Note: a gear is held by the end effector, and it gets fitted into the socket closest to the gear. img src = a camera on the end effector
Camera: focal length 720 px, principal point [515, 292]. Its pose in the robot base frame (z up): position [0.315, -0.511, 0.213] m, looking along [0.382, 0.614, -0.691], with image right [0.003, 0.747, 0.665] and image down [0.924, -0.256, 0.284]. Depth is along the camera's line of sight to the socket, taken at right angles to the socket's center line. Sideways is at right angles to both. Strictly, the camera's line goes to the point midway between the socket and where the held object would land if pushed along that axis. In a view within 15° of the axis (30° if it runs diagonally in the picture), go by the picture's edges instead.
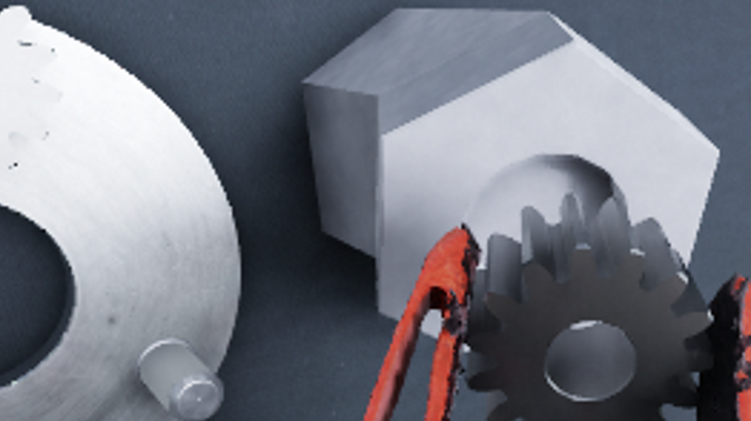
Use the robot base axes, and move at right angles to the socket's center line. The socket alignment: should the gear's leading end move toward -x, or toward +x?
+x
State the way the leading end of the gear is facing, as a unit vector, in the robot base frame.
[-0.07, 0.66, -0.75]
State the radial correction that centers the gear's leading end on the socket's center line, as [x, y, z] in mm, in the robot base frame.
[11.4, 4.6, 0.2]
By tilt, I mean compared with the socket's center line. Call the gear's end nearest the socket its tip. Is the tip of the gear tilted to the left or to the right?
The tip is tilted to the right.
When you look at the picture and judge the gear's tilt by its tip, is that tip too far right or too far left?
The tip is too far right.
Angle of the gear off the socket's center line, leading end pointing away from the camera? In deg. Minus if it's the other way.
10.5
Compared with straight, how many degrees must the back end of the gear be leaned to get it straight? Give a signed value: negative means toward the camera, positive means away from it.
+10.5°
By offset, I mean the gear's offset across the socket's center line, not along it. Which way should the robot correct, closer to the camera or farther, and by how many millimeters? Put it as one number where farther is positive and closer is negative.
+12 mm
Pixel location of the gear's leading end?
[577, 293]
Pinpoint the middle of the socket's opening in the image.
[545, 234]
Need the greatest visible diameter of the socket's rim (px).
173 px
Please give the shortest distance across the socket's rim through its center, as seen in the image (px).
146 px
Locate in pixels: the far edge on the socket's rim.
[574, 297]
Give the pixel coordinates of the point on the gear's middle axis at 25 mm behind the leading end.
[589, 361]
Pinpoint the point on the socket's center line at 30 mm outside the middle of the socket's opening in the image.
[574, 298]
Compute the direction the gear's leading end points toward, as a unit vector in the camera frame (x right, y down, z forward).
[-0.01, -0.45, 0.89]
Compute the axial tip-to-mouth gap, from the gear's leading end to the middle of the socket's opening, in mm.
45 mm
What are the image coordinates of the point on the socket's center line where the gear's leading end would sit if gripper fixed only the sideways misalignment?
[591, 338]
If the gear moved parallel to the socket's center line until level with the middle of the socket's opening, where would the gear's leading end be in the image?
[532, 194]
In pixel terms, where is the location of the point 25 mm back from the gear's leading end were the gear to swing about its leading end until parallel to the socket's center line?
[613, 374]
